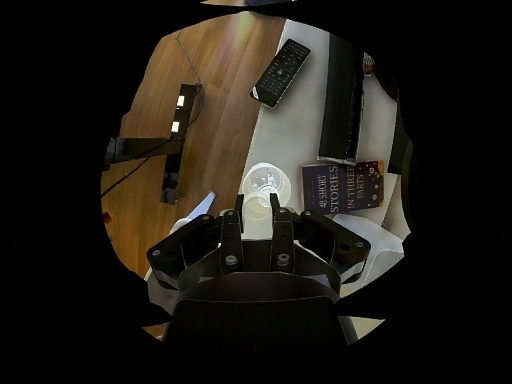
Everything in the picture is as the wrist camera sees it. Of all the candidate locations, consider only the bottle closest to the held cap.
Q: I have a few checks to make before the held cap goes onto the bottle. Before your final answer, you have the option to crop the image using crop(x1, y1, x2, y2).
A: crop(200, 150, 300, 250)
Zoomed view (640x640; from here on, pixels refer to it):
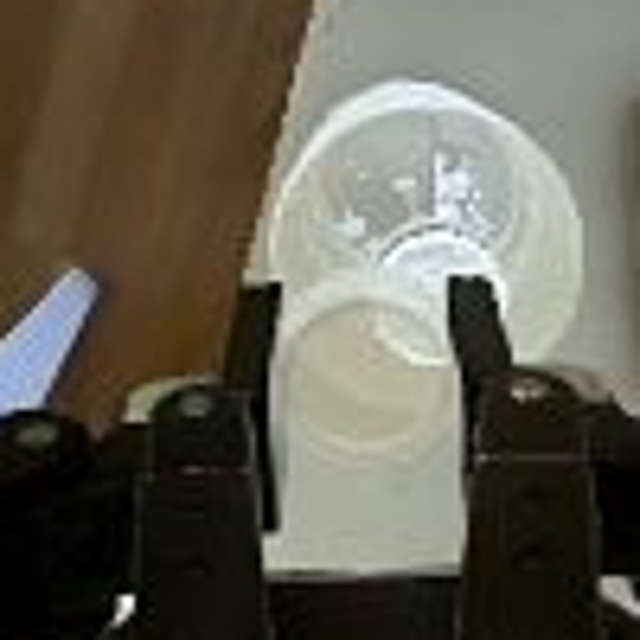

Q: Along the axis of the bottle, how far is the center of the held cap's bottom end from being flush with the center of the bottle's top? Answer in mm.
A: Unclear from nearly end-on: roughly 17 to 39 mm. A look from the side would settle it.

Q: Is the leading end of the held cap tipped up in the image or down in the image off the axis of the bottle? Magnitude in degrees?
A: Up, 4 degrees

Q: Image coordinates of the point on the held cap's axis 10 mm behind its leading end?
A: (366,379)

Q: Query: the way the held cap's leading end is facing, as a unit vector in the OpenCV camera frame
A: [0.00, -0.26, 0.97]

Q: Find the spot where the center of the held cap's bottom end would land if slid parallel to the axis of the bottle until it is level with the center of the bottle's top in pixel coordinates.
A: (366,323)

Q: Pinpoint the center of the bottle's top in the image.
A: (440,304)

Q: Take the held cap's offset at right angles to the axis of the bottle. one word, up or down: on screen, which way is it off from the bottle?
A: down

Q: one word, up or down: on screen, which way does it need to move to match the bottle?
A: up

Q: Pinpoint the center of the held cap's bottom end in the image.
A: (366,356)

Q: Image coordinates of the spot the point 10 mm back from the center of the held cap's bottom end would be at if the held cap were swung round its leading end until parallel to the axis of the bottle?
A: (366,374)
